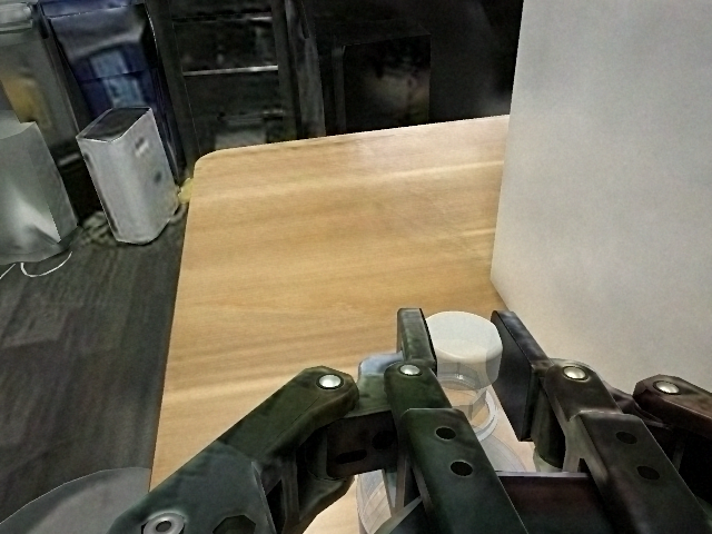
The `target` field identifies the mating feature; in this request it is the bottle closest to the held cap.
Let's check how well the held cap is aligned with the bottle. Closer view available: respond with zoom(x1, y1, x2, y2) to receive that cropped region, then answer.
zoom(400, 310, 520, 430)
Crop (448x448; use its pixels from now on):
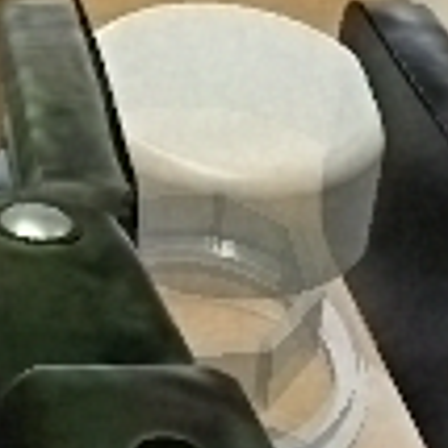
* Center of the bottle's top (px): [200, 265]
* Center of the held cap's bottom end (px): [212, 196]
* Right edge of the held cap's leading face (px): [373, 219]
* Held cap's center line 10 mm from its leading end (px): [226, 94]
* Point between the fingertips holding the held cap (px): [200, 94]
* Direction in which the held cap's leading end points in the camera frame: [-0.02, 0.89, 0.46]
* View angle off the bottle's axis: 42°
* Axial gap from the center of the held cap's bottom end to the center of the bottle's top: 8.0 mm
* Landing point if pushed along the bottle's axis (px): [206, 263]
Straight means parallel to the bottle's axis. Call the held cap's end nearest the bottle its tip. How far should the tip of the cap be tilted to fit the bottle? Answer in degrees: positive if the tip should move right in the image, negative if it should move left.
+2°
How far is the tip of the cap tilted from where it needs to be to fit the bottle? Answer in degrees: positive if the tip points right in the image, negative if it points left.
-2°
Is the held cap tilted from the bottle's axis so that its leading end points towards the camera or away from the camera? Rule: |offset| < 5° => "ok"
Towards
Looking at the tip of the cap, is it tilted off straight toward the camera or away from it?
Toward
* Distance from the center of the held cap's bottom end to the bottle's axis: 0.5 mm
